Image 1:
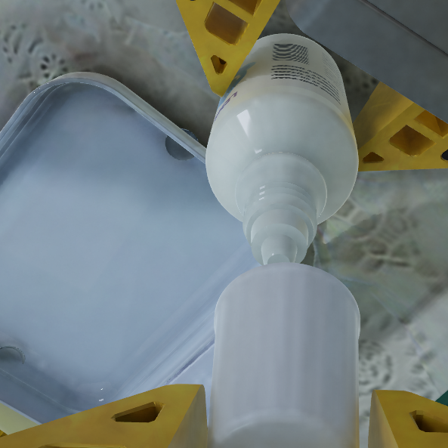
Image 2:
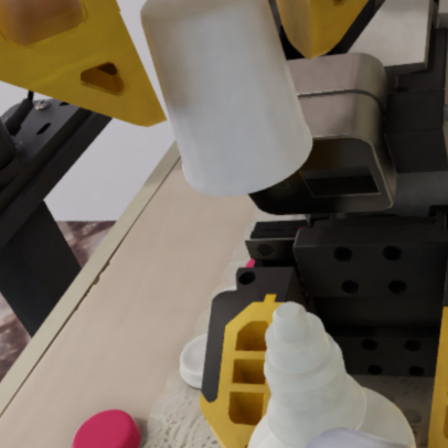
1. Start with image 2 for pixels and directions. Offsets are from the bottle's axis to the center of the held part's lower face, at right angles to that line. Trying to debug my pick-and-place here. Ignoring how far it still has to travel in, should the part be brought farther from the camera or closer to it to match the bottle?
Closer

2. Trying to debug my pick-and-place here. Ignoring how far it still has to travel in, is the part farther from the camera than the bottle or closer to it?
Farther

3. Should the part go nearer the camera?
Yes
